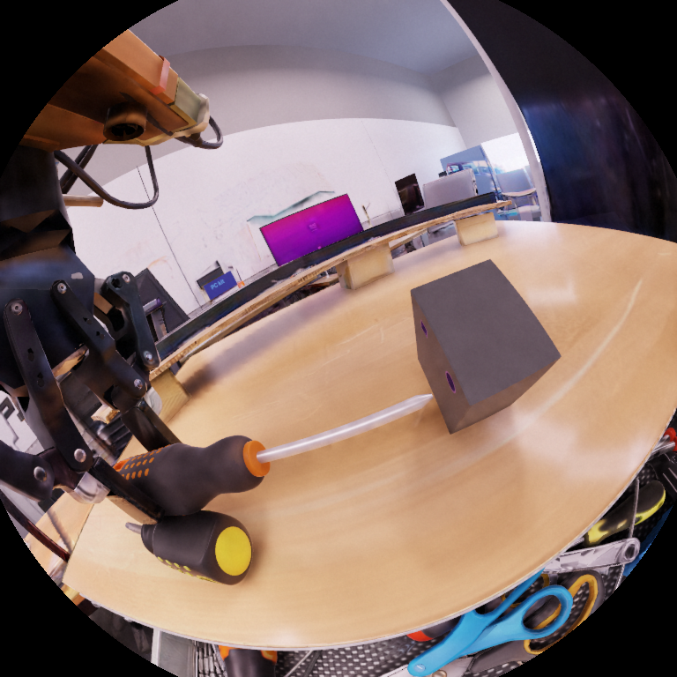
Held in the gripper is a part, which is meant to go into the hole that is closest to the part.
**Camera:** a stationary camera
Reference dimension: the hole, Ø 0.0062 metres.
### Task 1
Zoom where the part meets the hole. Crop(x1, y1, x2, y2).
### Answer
crop(340, 330, 470, 460)
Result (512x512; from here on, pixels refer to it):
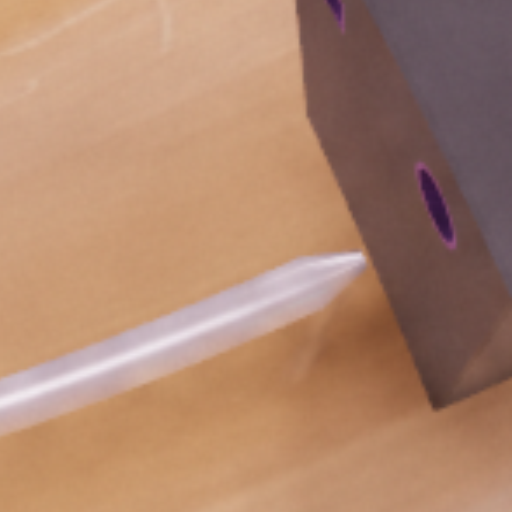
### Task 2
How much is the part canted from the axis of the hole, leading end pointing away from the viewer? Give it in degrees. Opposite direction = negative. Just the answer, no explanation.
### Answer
-1
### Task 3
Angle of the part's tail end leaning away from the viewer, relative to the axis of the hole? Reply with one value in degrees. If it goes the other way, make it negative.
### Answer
1
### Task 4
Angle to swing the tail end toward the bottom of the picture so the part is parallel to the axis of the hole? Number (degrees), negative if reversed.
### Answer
-2
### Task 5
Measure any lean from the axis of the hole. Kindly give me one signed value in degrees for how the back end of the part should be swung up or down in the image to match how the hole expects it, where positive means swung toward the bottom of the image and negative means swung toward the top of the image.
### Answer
-2°
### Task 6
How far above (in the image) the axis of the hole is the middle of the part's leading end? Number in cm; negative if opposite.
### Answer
-0.16
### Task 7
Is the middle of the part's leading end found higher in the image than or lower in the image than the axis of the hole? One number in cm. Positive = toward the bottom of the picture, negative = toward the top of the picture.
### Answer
0.16
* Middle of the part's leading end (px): (363,259)
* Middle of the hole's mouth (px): (435,205)
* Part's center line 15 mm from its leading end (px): (184,336)
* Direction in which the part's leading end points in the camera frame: [0.91, -0.41, -0.13]
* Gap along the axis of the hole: 0.67 cm
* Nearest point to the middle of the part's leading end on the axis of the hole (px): (356,239)
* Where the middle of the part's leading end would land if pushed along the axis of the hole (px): (442,225)
